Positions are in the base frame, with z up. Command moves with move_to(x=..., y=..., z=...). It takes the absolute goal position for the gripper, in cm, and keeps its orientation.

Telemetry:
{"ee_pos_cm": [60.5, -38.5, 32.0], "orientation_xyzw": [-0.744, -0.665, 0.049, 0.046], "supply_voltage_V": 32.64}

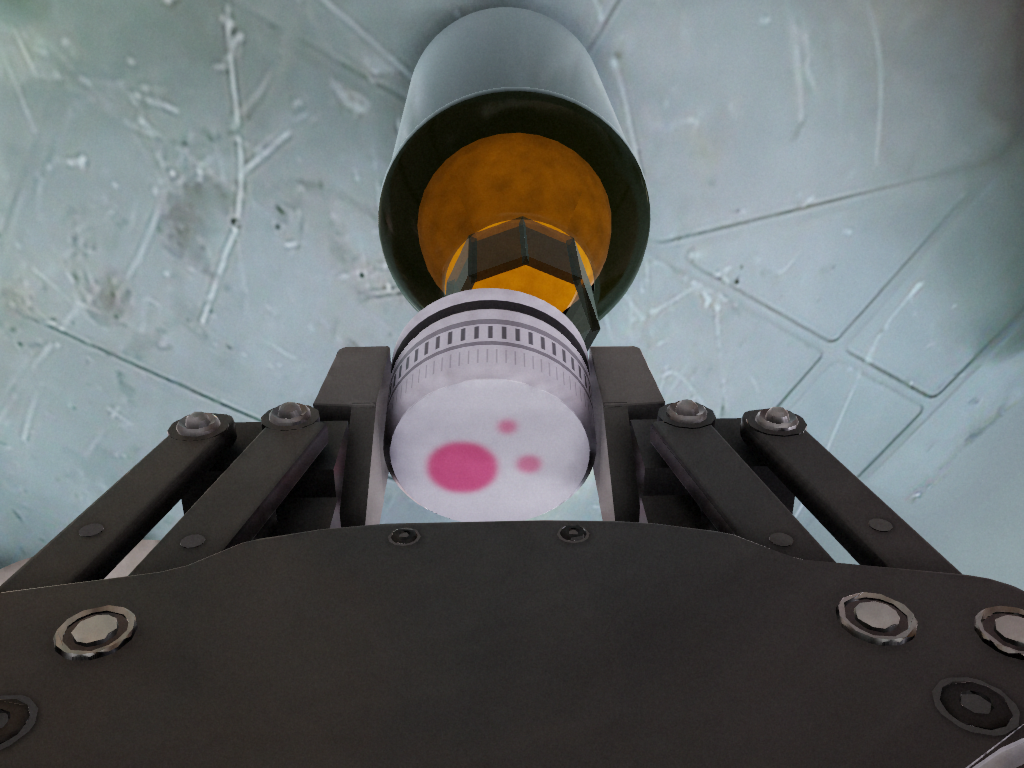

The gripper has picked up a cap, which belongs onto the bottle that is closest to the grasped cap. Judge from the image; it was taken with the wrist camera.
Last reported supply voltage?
32.64 V
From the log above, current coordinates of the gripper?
[60.5, -38.5, 32.0]
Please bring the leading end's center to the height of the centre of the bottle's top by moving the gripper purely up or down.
move_to(x=60.5, y=-38.5, z=31.3)
